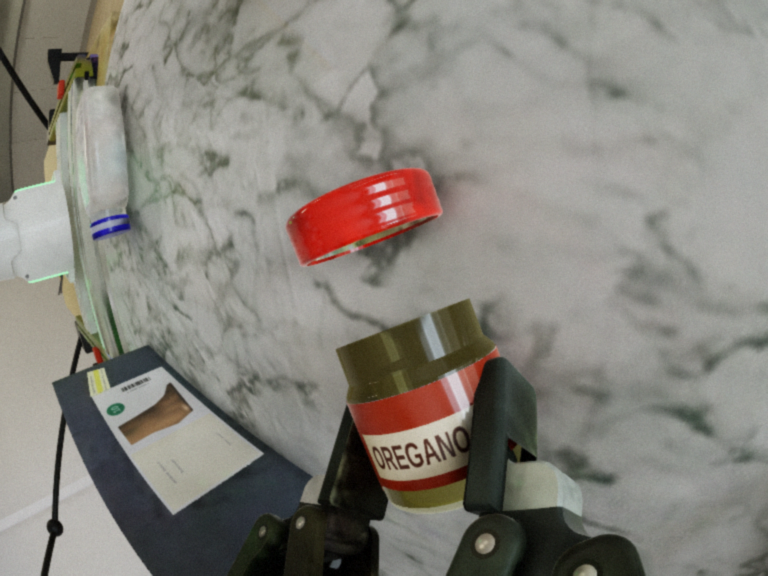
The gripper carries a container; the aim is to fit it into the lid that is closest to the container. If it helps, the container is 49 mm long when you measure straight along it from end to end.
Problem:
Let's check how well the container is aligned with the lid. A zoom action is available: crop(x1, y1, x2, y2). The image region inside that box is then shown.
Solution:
crop(210, 120, 660, 570)
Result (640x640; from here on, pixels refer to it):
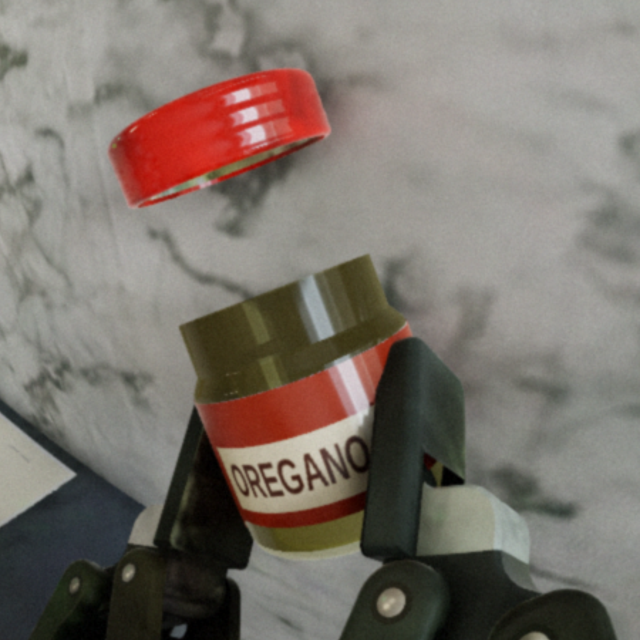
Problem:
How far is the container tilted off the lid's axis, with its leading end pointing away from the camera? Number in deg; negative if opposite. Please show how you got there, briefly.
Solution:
Leading end at [273, 290]
30 mm back along its center line: [326, 428]
If it were straight, that would be at [322, 419]
The difference has a component of 11.9 px closer to the camera
At about 2.07 px/mm, that's 11.9 / 2.07 = 5.7 mm
Its back end leans asin(5.7 / 30) = 11° that way, so its leading end points farther from the camera
Answer: +11
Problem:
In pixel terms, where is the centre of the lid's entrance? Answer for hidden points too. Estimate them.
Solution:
[230, 171]
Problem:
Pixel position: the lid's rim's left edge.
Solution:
[138, 207]
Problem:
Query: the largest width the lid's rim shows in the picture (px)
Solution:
200 px
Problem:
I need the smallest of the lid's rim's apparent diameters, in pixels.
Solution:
14 px
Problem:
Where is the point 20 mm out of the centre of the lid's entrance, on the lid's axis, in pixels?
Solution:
[265, 263]
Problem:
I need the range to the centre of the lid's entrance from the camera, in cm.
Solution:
10.5 cm
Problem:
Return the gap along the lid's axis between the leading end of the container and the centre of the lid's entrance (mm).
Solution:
25.1 mm
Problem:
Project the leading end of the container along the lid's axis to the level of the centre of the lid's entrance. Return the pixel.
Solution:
[228, 170]
